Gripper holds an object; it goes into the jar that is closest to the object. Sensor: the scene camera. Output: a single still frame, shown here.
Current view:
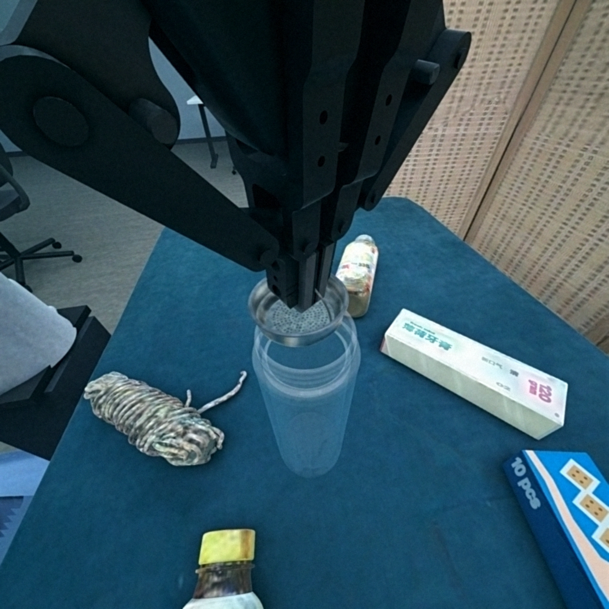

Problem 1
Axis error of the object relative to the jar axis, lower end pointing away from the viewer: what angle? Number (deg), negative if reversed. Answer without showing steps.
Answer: 1
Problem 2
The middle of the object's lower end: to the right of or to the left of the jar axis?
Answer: Left
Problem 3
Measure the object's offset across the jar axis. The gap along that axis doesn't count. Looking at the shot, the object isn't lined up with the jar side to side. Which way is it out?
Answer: Left
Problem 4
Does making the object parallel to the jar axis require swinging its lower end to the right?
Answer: No
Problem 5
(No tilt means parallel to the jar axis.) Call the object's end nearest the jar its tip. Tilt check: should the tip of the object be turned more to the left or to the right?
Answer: left
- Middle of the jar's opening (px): (305, 328)
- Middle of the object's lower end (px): (300, 316)
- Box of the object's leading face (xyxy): [261, 290, 339, 348]
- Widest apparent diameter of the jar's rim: 94 px
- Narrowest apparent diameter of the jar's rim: 70 px
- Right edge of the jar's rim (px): (351, 325)
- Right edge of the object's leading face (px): (338, 313)
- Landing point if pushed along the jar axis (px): (300, 326)
